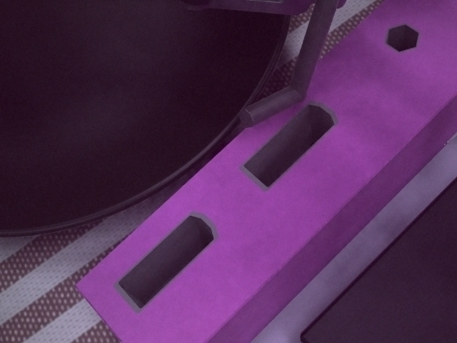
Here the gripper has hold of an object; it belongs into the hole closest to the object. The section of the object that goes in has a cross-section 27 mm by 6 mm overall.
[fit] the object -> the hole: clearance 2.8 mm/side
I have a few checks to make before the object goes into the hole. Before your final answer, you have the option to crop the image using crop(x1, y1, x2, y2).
crop(150, 0, 420, 270)
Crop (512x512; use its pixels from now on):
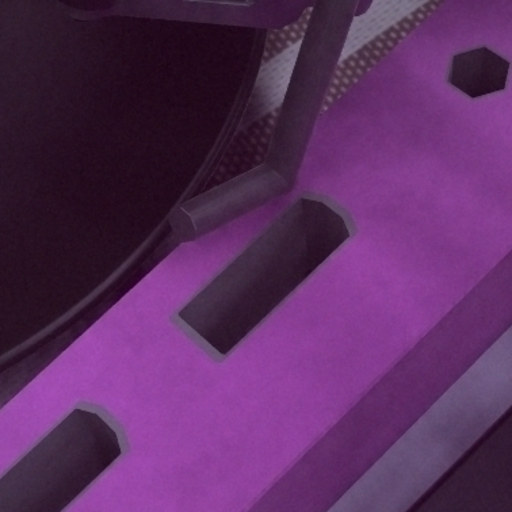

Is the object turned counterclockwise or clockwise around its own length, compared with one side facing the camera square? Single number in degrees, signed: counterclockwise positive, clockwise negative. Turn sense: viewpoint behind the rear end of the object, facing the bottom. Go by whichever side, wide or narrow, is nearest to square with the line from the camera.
-33

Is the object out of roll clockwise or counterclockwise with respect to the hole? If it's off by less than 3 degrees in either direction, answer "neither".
neither

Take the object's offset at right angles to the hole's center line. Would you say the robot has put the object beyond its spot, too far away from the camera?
Yes

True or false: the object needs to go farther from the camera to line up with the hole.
False

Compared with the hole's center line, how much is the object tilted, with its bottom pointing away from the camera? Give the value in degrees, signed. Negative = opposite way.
-17

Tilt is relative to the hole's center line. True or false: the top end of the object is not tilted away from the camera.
False

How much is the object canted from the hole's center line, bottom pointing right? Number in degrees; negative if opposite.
-22

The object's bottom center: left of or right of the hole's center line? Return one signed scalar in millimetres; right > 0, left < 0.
-3.6

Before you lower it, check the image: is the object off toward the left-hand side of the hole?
Yes
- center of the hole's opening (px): (267, 271)
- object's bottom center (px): (233, 210)
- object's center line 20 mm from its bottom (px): (262, 115)
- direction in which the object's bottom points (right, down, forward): [-0.18, 0.68, 0.71]
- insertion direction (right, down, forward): [0.17, 0.42, 0.89]
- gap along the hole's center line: 9.0 mm
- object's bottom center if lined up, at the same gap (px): (262, 246)
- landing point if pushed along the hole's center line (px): (239, 236)
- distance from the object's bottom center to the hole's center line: 8.8 mm
